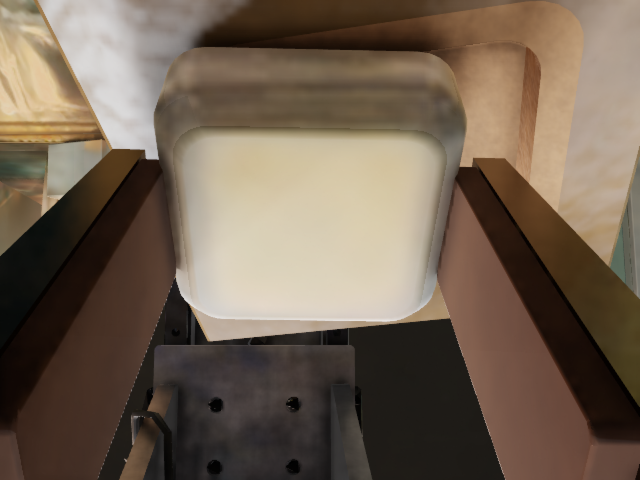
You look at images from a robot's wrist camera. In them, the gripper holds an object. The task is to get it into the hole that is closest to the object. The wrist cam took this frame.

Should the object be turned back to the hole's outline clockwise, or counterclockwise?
counterclockwise

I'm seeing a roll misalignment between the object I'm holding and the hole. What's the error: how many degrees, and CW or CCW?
11° CW

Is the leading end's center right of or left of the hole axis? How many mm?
left, 11.1 mm

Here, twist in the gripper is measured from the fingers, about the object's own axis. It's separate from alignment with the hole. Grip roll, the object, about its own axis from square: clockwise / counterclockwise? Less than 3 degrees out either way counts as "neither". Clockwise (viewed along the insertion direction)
neither

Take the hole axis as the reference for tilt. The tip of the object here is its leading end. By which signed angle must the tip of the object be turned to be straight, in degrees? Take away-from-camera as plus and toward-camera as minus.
-8°

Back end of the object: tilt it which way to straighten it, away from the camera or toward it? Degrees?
Away from the camera, 8°

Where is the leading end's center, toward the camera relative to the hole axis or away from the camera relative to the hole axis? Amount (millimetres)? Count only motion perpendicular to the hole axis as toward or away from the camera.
toward, 5.4 mm
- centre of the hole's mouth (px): [393, 171]
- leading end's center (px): [309, 168]
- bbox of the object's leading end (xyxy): [161, 40, 461, 266]
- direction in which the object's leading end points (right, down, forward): [0.00, -0.66, 0.75]
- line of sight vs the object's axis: 36 degrees
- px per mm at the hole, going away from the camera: 5.3
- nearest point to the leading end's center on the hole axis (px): [395, 191]
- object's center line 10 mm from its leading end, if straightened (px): [309, 226]
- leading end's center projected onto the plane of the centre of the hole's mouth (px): [309, 148]
